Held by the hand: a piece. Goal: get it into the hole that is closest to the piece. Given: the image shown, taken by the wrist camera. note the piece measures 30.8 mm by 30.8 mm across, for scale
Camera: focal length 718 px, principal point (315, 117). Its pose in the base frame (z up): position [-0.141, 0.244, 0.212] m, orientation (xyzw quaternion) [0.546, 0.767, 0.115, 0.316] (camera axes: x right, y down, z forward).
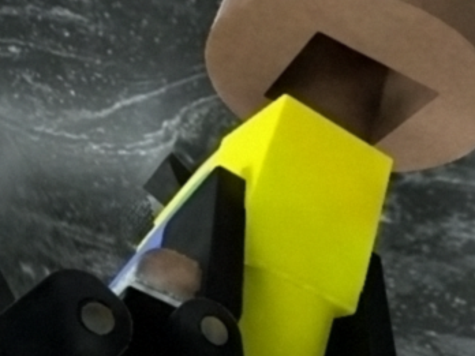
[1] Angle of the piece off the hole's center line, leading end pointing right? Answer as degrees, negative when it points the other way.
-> 1.6
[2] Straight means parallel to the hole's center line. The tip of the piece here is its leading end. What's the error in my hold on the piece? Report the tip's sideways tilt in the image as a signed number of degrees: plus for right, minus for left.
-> 1.6°
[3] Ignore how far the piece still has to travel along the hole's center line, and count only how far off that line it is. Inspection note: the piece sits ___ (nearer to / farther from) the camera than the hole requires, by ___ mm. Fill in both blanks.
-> Farther from, 8.4 mm
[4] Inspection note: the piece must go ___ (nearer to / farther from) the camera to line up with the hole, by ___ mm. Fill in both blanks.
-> Nearer to, 8.4 mm
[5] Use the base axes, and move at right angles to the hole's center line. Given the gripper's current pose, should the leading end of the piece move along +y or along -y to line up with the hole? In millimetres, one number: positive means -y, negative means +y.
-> -6.6
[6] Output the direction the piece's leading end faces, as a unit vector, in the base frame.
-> [-0.33, -0.16, -0.93]
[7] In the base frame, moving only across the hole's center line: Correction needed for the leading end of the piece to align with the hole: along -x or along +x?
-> -x
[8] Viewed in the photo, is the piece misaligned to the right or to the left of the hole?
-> Left
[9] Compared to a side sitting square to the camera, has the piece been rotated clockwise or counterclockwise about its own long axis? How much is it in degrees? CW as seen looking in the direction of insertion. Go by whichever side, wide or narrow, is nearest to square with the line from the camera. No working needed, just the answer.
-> Clockwise, 24.3°
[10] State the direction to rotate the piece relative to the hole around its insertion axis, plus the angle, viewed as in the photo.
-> counterclockwise, 7.8°
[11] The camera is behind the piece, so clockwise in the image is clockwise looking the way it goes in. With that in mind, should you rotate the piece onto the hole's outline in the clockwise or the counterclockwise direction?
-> Rotate it in the counterclockwise direction.
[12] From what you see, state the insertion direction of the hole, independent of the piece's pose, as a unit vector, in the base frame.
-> [-0.33, -0.19, -0.92]
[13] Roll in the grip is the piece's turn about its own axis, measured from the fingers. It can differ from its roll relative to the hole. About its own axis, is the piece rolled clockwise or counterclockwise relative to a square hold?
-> Counterclockwise
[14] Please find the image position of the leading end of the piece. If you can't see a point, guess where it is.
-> (305, 148)
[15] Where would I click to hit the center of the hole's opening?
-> (347, 94)
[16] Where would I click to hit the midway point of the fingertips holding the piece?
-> (274, 240)
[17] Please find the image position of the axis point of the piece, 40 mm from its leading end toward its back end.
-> (254, 306)
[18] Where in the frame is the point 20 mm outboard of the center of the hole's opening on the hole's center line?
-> (328, 165)
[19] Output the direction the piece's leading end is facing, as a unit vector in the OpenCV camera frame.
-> [0.26, -0.80, 0.54]
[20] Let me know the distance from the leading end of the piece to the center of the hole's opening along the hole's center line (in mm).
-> 12.4 mm
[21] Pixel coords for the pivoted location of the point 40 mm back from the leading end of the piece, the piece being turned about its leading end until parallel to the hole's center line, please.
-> (259, 308)
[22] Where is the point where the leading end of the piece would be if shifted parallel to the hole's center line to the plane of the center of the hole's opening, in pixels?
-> (317, 107)
